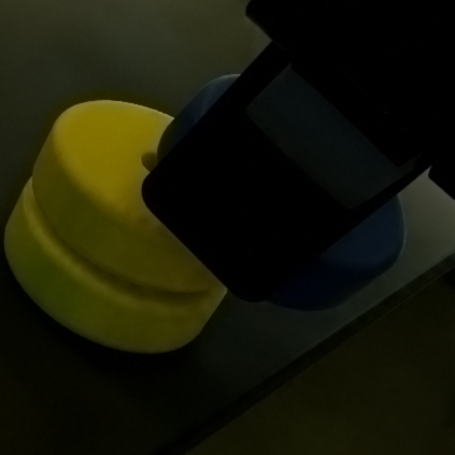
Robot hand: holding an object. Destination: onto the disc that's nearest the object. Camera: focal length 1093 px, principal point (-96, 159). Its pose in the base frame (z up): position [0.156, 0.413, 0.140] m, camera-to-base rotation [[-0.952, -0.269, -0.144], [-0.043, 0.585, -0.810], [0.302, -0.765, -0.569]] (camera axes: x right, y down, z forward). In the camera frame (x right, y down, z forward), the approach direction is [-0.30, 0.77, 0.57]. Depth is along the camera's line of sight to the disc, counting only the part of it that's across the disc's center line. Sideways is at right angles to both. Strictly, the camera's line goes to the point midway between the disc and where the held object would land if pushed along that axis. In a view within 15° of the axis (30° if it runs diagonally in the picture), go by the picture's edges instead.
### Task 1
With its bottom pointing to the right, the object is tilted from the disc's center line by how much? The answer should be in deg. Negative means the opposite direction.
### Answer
-11
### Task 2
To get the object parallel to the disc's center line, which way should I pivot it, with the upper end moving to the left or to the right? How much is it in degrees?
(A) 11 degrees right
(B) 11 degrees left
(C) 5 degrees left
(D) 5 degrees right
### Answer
B
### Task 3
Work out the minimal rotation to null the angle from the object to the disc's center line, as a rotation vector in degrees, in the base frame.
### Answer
[11, 6, 0]
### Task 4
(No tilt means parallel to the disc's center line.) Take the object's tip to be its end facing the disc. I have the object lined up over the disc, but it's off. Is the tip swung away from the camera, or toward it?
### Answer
Away from the camera.
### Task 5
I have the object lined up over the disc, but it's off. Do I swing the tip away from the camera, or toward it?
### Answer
Toward the camera.
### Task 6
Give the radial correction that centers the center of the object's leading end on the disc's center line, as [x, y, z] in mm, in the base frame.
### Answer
[11.8, -11.3, 0.0]
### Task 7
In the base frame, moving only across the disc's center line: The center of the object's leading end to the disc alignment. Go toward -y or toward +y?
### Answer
-y
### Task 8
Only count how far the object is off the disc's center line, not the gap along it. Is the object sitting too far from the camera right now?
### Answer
No
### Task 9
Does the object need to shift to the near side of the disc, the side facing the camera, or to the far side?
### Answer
far
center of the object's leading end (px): (257, 209)
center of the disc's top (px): (161, 165)
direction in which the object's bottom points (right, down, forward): [-0.39, 0.60, 0.70]
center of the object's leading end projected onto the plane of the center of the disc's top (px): (243, 230)
